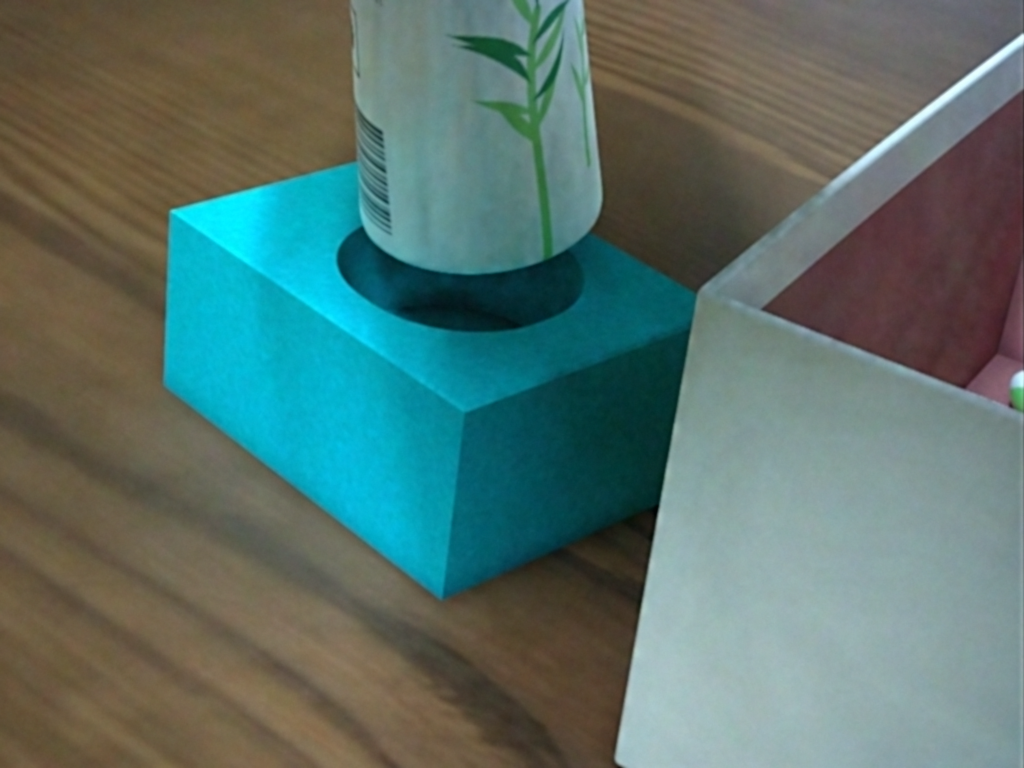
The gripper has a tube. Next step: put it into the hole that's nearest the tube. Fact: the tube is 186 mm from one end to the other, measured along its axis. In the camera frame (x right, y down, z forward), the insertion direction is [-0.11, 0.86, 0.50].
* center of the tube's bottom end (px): (481, 210)
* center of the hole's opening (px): (461, 267)
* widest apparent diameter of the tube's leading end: 239 px
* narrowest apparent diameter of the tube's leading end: 127 px
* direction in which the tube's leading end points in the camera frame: [0.05, 0.80, 0.60]
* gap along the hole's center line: 7.5 mm
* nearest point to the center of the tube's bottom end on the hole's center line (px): (464, 233)
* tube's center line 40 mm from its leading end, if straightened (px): (503, 23)
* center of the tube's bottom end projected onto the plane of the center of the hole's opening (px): (477, 243)
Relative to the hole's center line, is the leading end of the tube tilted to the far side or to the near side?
far side
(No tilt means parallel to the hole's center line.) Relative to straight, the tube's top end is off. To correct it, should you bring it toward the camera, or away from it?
away
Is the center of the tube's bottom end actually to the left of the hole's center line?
no
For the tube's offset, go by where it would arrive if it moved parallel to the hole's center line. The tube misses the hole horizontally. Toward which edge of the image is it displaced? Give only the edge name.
right
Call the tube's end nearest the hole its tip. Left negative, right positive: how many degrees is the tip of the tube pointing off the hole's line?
9°
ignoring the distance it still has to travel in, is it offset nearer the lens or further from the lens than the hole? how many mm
further from the lens, 11.4 mm
